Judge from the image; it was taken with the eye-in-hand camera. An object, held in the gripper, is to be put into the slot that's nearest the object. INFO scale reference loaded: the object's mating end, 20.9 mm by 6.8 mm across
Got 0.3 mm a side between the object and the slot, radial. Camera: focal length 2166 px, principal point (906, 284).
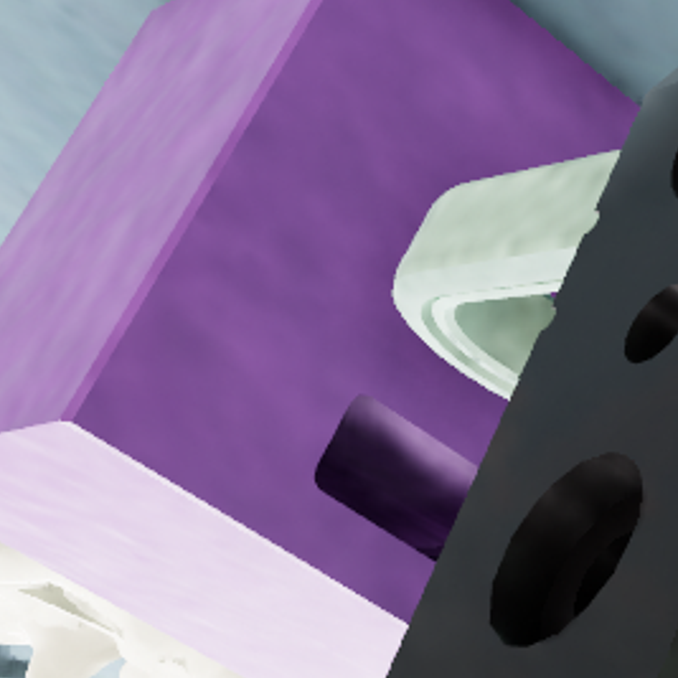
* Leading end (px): (481, 327)
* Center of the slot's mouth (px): (456, 513)
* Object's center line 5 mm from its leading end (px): (523, 323)
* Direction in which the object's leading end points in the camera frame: [-0.66, 0.06, 0.75]
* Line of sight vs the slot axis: 31 deg
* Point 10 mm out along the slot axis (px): (533, 505)
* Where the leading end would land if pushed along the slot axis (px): (355, 355)
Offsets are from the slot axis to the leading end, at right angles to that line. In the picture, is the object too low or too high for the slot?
It's too high in the picture.
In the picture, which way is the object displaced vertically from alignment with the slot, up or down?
Up
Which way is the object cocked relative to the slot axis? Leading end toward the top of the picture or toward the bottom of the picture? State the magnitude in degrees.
4 deg up
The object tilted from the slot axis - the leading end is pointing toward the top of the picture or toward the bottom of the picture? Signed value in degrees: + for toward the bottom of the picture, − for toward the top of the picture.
-4
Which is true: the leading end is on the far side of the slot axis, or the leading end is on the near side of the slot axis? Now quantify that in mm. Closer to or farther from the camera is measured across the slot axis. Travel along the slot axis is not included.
5.9 mm to the near side
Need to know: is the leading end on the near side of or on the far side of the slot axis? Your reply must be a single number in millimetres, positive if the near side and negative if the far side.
5.9
